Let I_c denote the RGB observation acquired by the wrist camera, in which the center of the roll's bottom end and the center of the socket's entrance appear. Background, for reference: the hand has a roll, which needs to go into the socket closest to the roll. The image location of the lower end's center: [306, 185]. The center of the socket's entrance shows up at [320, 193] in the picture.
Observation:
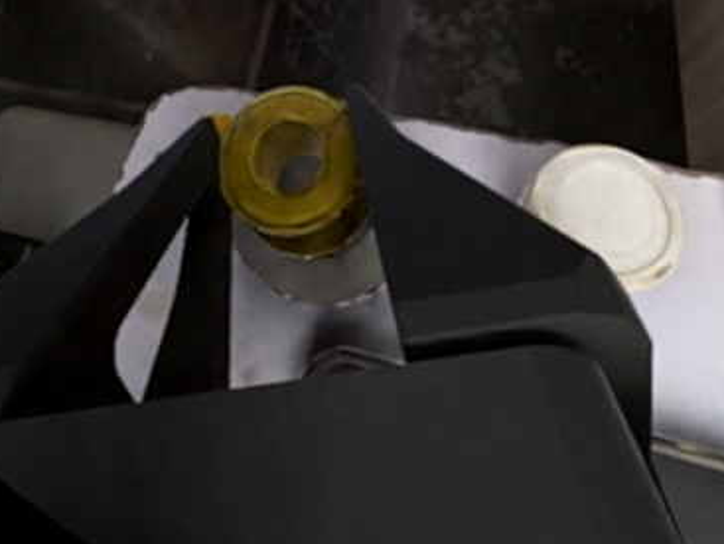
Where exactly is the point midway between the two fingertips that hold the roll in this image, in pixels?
[285, 123]
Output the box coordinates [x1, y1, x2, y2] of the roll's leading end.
[242, 121, 373, 257]
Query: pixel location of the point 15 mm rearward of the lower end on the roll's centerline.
[292, 163]
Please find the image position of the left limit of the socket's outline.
[261, 195]
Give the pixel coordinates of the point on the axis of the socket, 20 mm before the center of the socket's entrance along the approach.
[310, 179]
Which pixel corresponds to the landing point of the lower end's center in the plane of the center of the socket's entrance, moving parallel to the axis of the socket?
[319, 204]
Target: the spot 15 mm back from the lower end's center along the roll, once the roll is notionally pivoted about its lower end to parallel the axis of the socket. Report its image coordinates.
[297, 171]
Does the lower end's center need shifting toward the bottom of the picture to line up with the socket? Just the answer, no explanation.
no
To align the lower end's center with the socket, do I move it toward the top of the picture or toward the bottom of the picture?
up
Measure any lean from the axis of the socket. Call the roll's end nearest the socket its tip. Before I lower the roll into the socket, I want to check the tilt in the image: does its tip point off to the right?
Yes
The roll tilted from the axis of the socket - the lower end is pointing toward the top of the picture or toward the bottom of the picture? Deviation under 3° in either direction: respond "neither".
down
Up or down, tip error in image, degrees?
Down 6.9°
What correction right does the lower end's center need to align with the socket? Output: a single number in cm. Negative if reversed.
0.0
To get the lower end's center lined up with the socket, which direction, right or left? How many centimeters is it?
0.0 cm
